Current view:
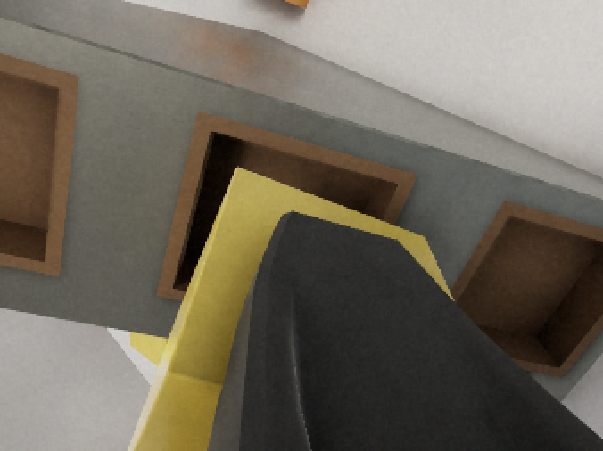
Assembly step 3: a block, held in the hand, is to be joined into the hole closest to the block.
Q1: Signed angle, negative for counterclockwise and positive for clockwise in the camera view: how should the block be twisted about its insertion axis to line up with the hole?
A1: -5°

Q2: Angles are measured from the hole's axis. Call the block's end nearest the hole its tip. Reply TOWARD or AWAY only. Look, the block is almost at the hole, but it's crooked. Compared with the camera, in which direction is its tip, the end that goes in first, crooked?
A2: TOWARD

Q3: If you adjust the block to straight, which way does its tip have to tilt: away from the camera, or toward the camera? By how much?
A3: Away from the camera, 4 degrees

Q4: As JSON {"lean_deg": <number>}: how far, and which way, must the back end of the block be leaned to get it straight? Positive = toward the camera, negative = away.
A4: {"lean_deg": 4}

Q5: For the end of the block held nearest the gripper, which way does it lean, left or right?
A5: left

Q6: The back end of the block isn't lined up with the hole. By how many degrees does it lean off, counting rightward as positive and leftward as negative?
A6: -3°

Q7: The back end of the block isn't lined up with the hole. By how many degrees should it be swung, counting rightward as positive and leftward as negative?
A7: +3°

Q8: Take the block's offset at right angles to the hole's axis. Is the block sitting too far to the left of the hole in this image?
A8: No

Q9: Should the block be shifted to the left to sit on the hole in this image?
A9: Yes

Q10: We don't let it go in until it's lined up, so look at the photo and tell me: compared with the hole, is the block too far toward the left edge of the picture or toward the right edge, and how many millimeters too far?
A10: Toward the right edge, 3 mm
